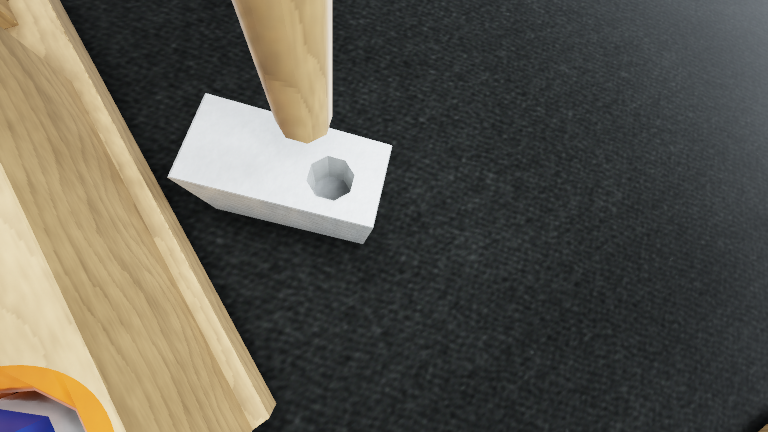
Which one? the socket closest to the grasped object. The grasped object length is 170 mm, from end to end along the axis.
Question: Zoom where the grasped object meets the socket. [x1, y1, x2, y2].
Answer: [150, 0, 440, 290]
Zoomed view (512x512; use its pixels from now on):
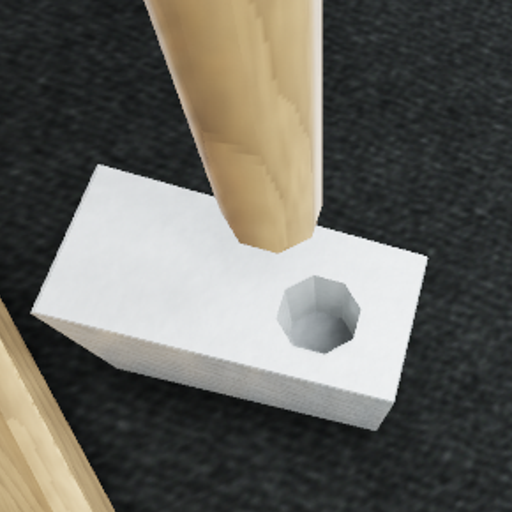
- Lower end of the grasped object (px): (272, 211)
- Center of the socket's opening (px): (319, 313)
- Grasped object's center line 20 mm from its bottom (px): (246, 64)
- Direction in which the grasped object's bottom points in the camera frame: [-0.17, 0.21, 0.96]
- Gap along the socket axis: 27.0 mm
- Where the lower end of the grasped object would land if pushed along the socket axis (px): (290, 303)

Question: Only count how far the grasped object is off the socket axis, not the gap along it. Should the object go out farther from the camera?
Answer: No

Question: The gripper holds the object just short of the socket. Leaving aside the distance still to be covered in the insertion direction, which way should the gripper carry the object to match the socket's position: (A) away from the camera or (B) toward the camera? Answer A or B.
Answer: B

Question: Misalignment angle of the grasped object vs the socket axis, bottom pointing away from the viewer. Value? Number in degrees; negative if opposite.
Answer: 1.2
